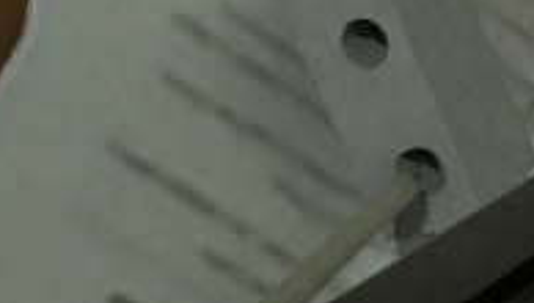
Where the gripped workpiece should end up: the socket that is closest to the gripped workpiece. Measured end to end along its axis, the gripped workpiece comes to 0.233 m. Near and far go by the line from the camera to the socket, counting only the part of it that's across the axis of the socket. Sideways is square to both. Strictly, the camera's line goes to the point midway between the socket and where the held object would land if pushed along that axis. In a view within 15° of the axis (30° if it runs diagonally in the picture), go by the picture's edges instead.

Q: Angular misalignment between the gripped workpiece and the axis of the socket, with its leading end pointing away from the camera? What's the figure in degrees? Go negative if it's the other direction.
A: +1
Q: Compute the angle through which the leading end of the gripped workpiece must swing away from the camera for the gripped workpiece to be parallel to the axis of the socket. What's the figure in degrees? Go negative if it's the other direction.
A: -1
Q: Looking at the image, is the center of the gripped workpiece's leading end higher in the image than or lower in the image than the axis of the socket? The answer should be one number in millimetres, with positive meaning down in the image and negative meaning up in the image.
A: -0.1
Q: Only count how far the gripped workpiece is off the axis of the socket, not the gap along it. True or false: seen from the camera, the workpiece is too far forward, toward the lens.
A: True
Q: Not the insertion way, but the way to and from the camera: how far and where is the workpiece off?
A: 4.3 mm too close to the camera
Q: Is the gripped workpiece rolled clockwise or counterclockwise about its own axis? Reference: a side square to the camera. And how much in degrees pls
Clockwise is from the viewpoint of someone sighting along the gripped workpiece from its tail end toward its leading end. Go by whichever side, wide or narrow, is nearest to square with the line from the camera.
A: Can't tell exactly from this view: somewhere between 39° clockwise and 8° clockwise. A closer look or another angle would help.
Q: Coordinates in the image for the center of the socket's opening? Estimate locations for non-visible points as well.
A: (420, 172)
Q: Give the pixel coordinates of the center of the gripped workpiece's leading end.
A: (417, 174)
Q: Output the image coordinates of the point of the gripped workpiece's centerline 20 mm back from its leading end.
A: (375, 214)
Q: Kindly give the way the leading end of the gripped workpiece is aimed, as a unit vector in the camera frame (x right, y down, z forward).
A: [0.54, -0.38, 0.75]
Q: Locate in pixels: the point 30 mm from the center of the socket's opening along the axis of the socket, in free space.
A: (353, 233)
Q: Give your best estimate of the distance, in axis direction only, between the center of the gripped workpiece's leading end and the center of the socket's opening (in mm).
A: 7.2
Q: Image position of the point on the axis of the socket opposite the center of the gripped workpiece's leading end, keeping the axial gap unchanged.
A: (405, 186)
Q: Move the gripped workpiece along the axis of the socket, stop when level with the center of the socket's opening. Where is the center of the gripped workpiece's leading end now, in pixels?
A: (432, 160)
